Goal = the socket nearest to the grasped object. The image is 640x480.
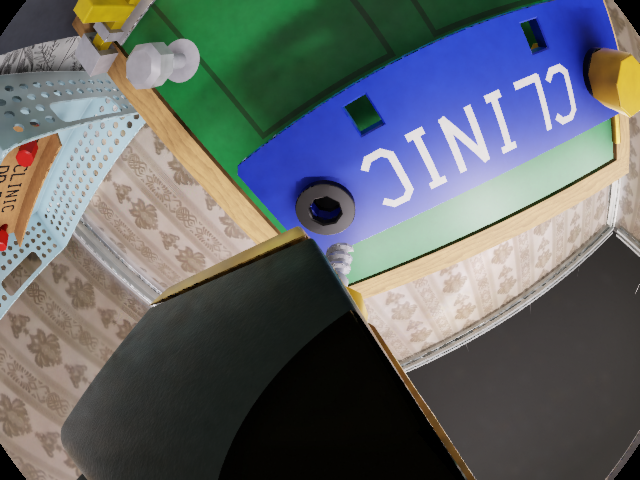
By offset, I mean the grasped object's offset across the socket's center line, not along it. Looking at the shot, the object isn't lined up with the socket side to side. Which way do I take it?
Left

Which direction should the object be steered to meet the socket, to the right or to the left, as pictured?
It should be steered to the left.

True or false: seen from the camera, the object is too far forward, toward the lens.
False

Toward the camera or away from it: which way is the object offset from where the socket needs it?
Away

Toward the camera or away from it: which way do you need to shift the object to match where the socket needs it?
Toward

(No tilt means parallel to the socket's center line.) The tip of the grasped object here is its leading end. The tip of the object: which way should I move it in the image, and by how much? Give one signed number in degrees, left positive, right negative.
6°
